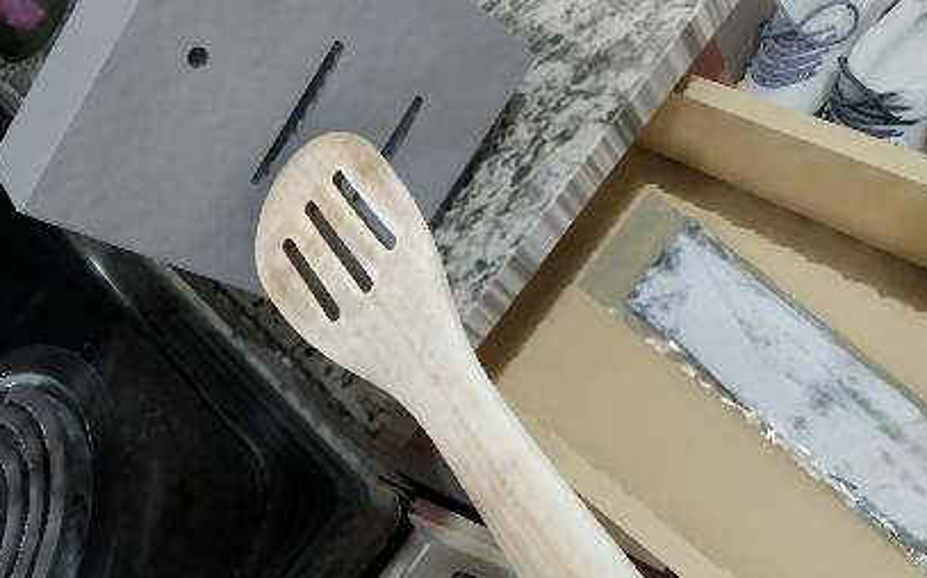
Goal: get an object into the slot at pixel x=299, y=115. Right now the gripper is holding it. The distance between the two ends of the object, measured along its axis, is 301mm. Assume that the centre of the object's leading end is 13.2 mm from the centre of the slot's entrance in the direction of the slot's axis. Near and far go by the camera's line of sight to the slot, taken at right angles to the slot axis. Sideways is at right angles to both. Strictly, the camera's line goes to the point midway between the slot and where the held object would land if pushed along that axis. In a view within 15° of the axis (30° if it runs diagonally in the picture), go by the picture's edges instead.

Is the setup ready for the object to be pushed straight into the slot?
No. Tilt the object's rear end 7.8° toward the top of the picture, pivoting on its leading end. Shift the object 17.3 mm toward the top of the picture. Then guide it straight in.

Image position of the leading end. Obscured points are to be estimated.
(286, 170)

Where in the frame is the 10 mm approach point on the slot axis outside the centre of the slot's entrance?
(313, 126)

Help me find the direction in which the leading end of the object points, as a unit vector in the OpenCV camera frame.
[-0.45, -0.59, 0.67]

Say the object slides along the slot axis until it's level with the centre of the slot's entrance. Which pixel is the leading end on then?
(268, 154)
